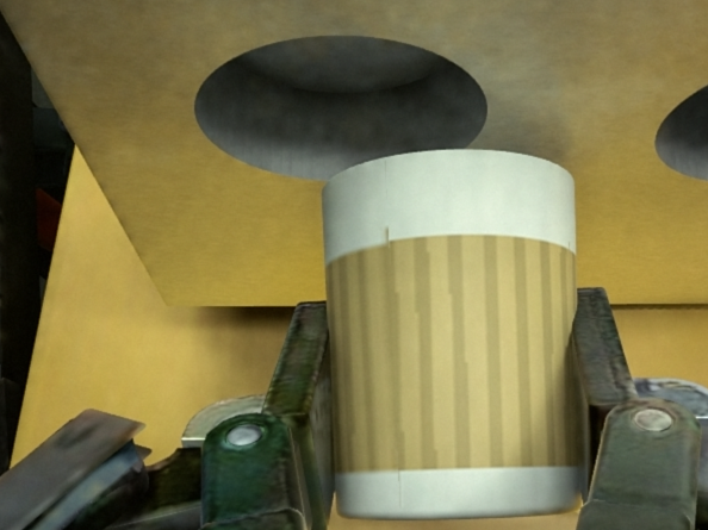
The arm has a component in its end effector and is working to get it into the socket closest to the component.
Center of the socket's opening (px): x=342, y=119
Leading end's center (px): x=447, y=193
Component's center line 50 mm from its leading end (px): x=457, y=490
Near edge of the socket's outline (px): x=330, y=35
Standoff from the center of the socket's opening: 4.3 mm
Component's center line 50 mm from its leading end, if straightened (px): x=460, y=487
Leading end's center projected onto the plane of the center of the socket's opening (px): x=446, y=170
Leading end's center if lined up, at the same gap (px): x=342, y=144

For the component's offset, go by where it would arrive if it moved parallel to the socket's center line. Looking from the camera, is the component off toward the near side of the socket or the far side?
Far side

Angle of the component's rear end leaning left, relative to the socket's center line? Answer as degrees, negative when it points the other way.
0

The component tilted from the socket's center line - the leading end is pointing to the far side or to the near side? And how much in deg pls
Near side, 7°

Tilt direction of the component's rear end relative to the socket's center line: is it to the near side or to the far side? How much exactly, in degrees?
Far side, 7°
